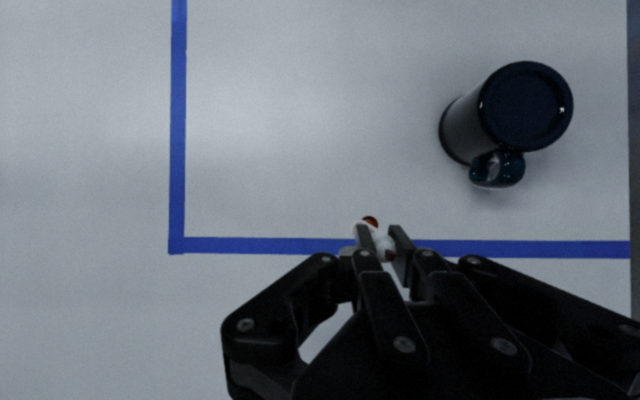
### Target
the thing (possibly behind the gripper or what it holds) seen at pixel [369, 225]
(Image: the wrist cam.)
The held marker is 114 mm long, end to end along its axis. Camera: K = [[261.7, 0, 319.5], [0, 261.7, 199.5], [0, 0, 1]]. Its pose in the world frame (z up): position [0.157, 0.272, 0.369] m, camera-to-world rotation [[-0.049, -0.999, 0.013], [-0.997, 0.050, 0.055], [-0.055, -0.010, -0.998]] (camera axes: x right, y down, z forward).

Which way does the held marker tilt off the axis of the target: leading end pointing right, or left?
left
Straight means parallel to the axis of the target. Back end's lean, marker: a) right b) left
a
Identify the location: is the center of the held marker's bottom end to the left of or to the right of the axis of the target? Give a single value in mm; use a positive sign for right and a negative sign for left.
-10
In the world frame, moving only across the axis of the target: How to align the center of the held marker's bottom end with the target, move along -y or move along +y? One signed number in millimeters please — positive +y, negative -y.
-10
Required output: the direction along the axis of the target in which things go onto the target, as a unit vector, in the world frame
[0.00, 0.00, -1.00]
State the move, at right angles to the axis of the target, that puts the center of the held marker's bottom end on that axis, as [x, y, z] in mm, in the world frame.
[2.0, -9.7, 0.0]
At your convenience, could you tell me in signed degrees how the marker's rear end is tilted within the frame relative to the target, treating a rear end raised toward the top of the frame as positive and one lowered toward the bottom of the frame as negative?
-2°
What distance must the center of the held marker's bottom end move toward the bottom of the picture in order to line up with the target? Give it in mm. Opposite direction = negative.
-2
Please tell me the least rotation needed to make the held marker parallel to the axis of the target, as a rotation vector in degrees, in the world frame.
[-3, 2, 0]
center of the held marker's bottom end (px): (359, 228)
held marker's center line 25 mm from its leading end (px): (364, 232)
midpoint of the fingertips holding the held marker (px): (376, 239)
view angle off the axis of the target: 9 deg
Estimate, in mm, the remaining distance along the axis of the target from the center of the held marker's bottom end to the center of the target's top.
Hard to tell from nearly end-on: roughly 0 to 10 mm. A side view would settle it.
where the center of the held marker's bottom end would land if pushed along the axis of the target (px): (359, 228)
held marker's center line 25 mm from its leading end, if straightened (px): (362, 231)
